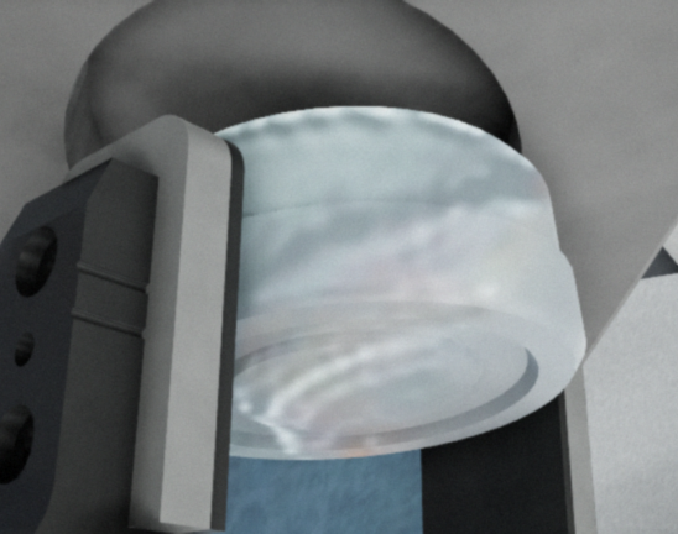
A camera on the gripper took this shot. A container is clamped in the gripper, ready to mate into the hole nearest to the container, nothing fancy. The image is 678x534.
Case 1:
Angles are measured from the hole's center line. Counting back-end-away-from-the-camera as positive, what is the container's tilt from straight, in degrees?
17 degrees
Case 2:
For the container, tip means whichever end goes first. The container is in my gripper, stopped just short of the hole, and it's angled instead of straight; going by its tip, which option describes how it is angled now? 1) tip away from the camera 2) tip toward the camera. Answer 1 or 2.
2
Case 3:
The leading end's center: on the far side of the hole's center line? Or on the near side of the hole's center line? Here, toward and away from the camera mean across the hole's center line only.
near side
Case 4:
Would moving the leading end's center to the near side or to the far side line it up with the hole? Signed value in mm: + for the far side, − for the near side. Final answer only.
0.7
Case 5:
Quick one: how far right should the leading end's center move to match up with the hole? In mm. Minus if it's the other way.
-5.8
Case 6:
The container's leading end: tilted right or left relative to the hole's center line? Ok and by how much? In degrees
8° left
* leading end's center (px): (336, 222)
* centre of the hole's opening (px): (294, 174)
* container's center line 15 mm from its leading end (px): (345, 337)
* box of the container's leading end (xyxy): [122, 99, 544, 308]
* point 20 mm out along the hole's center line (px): (280, 291)
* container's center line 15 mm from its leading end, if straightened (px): (329, 316)
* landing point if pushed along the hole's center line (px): (340, 174)
